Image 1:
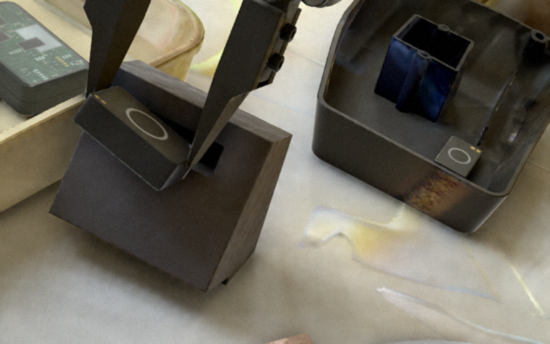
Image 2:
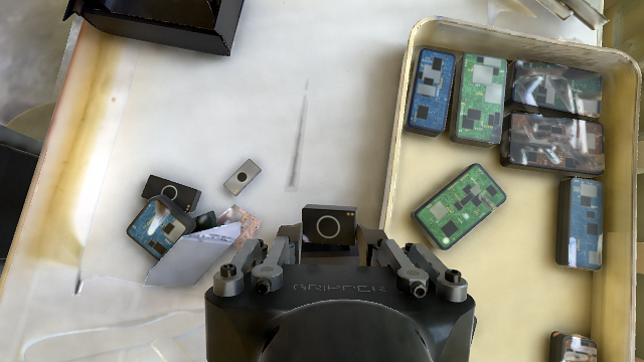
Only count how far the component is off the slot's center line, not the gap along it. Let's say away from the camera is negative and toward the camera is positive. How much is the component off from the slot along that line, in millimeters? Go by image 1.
-3.3 mm

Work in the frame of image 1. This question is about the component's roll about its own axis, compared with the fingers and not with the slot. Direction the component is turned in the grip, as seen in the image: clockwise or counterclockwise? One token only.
clockwise

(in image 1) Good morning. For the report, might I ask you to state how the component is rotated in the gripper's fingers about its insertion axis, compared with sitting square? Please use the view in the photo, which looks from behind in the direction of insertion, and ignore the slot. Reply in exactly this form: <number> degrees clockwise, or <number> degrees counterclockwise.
13 degrees clockwise

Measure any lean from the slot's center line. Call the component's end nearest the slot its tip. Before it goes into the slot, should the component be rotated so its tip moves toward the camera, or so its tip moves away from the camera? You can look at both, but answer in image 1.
It should be rotated so its tip moves away from the camera.

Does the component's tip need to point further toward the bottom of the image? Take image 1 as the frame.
Yes

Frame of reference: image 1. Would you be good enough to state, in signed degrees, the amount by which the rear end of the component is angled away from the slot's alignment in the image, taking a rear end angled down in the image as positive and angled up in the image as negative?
+2°

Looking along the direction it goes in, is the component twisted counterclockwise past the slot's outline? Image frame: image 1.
No.

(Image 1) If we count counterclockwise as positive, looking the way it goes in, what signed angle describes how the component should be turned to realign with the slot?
13°

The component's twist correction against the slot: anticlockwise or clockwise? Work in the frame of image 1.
The twist correction is anticlockwise.

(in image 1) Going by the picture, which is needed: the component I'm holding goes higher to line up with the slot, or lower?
lower

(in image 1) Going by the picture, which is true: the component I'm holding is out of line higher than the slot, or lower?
higher

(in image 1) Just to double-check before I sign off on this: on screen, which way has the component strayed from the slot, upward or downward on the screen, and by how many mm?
Upward, 3.6 mm
